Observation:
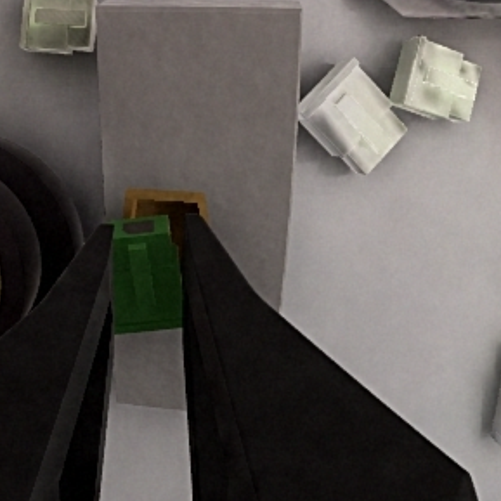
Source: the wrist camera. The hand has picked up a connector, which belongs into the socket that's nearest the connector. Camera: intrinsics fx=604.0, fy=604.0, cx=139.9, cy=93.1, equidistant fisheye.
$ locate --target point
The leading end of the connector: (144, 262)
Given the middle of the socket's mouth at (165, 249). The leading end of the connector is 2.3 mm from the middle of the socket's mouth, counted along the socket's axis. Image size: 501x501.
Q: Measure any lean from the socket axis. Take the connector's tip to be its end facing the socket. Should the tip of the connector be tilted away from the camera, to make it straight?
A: No
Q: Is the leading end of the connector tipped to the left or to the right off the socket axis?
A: Left
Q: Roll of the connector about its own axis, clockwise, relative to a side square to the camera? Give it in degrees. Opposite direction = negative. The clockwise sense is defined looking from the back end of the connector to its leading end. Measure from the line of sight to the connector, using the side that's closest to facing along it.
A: -9
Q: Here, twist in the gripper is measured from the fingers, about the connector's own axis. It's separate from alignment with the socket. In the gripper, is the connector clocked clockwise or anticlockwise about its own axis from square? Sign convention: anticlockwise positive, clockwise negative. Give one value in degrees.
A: 8
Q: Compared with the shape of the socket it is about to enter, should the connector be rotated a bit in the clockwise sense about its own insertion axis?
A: Yes
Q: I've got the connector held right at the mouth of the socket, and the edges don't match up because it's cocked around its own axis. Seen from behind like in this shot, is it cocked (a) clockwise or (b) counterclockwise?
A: b
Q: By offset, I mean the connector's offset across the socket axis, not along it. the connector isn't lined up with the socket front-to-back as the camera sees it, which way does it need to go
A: forward, toward the camera
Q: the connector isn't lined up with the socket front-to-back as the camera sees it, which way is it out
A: back, away from the camera
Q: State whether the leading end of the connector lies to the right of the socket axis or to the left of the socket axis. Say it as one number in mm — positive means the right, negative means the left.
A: -3
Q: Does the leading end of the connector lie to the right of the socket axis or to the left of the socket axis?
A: Left
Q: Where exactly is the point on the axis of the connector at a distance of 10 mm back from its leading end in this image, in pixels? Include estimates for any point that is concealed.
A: (143, 289)
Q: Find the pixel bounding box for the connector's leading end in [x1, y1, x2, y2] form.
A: [100, 212, 184, 307]
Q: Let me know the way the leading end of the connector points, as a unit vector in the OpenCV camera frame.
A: [0.02, -0.26, 0.96]
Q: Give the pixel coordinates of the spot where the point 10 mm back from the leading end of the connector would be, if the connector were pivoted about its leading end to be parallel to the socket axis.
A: (133, 290)
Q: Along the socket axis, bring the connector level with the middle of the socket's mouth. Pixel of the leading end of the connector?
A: (146, 256)
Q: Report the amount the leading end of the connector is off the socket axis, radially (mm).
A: 4
